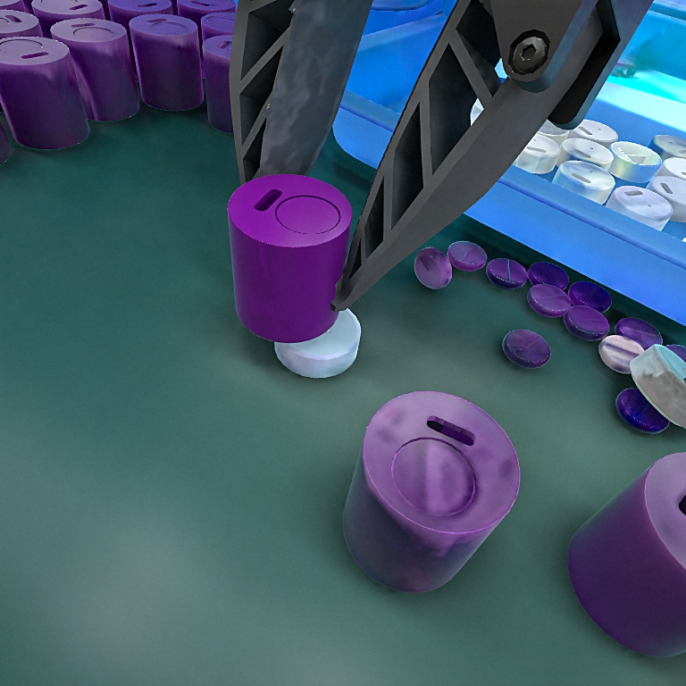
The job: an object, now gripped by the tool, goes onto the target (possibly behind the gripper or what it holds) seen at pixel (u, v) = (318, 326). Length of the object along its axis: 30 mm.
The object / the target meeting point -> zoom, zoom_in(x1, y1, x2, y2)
zoom_in(140, 100, 420, 380)
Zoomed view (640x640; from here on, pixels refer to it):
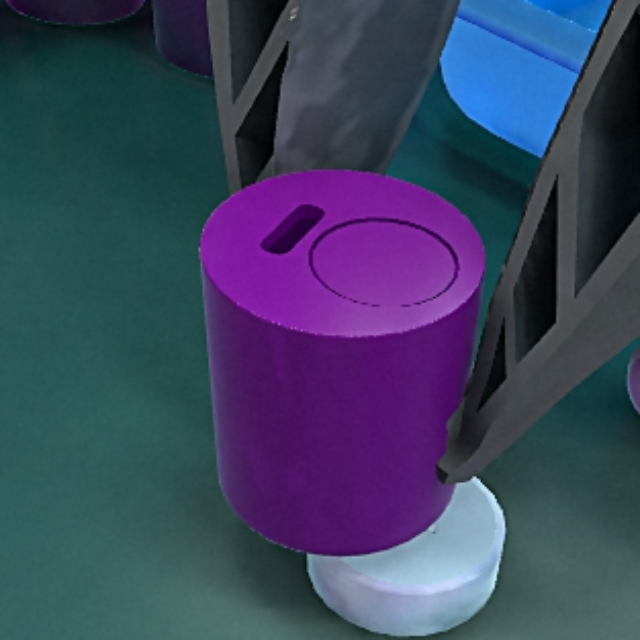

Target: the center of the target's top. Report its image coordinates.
(408, 518)

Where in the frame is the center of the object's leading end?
(338, 468)

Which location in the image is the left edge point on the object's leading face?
(218, 459)

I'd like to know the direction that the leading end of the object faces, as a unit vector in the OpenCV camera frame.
[-0.10, 0.65, 0.75]

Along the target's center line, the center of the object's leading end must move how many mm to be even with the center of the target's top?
3 mm

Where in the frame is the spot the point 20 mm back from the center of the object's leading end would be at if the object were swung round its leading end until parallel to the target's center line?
(345, 327)

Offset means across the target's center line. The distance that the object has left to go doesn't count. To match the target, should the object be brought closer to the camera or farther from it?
Closer

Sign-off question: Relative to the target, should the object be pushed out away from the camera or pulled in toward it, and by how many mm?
In toward the camera, 4 mm

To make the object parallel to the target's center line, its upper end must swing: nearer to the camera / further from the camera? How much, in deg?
1° further

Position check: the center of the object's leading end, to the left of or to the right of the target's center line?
left

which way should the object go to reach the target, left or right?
right

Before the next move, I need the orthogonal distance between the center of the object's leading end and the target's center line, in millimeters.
9
